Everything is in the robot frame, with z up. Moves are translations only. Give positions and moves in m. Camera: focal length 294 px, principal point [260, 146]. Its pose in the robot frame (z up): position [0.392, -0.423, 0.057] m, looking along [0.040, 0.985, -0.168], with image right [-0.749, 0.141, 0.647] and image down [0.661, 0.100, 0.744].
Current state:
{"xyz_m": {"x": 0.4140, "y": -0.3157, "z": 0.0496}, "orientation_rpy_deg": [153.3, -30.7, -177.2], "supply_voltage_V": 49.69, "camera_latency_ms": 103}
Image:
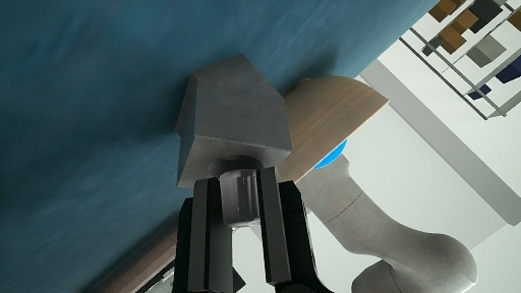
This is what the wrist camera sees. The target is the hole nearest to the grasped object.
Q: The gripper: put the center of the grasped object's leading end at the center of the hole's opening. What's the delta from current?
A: {"x": 0.0006, "y": 0.0048, "z": -0.0044}
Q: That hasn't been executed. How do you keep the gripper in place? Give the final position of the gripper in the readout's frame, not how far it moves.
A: {"x": 0.4140, "y": -0.3157, "z": 0.0496}
